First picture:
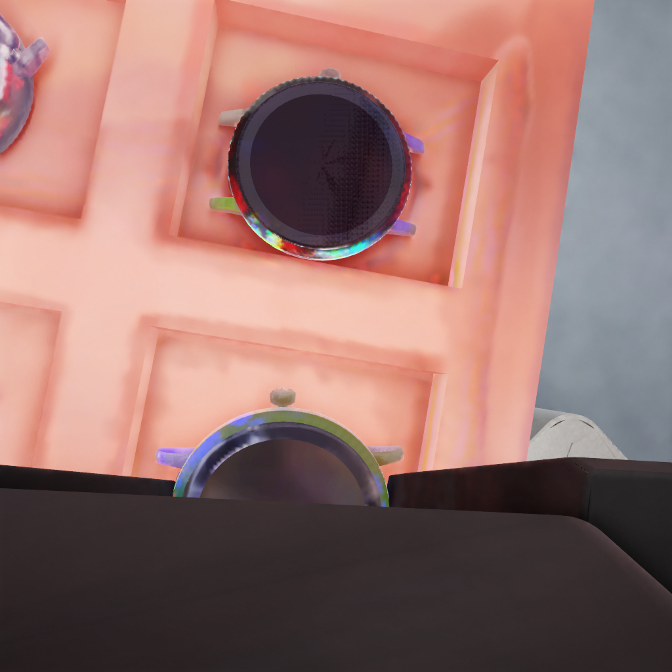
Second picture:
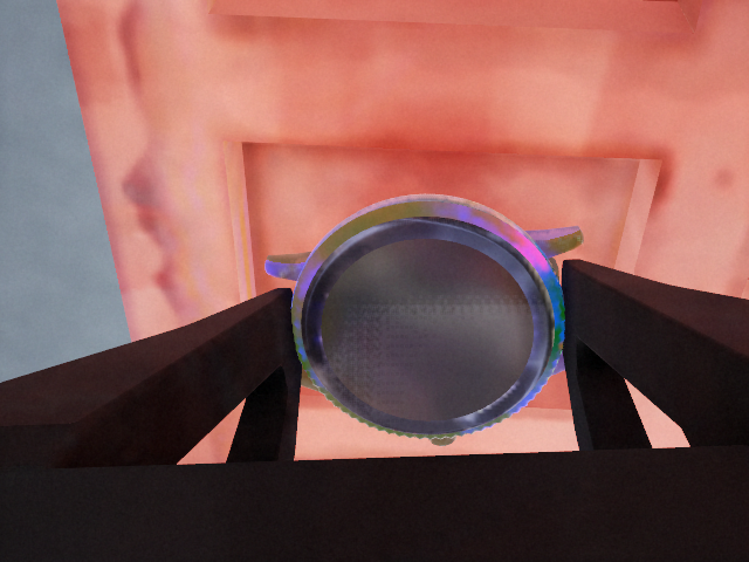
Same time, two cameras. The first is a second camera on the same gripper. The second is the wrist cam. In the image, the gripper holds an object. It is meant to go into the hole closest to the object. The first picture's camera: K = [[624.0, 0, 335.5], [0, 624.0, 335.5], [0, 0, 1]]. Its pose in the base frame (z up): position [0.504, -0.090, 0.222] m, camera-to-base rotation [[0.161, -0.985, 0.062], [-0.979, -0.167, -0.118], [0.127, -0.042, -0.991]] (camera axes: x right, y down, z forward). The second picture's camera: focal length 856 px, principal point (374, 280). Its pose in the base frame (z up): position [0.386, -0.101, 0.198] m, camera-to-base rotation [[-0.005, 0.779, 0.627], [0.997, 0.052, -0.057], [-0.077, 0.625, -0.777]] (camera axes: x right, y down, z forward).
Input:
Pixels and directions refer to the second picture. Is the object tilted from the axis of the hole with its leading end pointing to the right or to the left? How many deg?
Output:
0°
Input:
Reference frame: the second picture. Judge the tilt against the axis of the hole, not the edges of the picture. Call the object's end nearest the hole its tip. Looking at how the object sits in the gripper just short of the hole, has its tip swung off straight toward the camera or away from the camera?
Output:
Its tip has swung 11° away from the camera.
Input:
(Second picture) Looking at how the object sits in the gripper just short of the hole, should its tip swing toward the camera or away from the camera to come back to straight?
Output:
Its tip should swing 11° toward the camera.
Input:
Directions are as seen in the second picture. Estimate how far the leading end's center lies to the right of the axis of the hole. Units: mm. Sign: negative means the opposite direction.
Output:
-0.2
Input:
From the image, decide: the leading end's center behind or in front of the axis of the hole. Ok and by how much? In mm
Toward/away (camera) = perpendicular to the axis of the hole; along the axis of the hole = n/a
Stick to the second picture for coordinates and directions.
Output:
In front, 3.5 mm
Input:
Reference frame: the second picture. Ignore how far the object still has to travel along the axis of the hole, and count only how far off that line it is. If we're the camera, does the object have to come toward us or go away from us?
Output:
away from us
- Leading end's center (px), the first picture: (281, 497)
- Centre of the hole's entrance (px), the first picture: (281, 474)
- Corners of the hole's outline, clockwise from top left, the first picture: (147, 323), (448, 373), (411, 621), (100, 585)
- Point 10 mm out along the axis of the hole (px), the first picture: (283, 483)
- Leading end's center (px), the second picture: (427, 300)
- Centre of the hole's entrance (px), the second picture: (429, 290)
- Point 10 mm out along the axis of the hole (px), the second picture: (427, 328)
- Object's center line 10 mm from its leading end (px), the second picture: (426, 331)
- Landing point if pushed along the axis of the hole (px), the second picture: (429, 274)
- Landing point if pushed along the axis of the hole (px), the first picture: (280, 490)
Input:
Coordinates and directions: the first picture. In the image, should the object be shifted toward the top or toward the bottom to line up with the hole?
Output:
Toward the top
